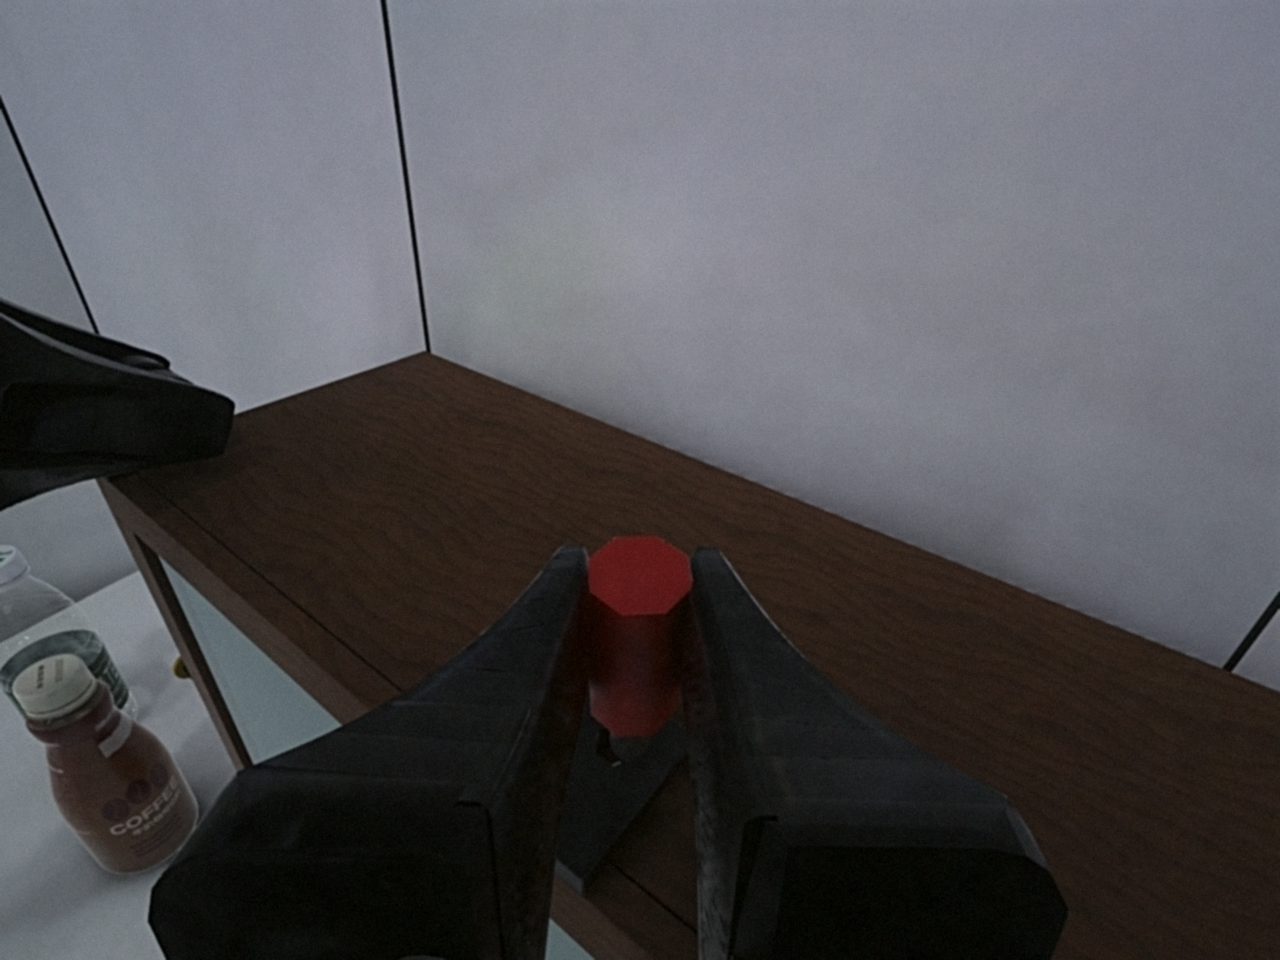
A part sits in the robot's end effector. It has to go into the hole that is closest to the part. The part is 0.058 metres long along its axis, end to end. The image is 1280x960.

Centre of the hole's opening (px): (617, 743)
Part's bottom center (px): (628, 752)
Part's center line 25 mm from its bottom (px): (632, 688)
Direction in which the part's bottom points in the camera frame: [-0.04, 0.75, 0.66]
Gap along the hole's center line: 4 mm
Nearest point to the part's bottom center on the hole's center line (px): (617, 733)
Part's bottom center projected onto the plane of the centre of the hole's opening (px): (628, 763)
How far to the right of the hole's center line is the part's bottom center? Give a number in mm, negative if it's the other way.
3
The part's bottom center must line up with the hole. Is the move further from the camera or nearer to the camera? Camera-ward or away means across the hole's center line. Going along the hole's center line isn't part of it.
Further
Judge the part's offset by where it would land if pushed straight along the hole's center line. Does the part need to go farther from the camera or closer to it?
Farther from the camera, by 5 mm.
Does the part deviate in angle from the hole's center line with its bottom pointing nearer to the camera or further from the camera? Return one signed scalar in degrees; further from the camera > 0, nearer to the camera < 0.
8
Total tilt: 8°
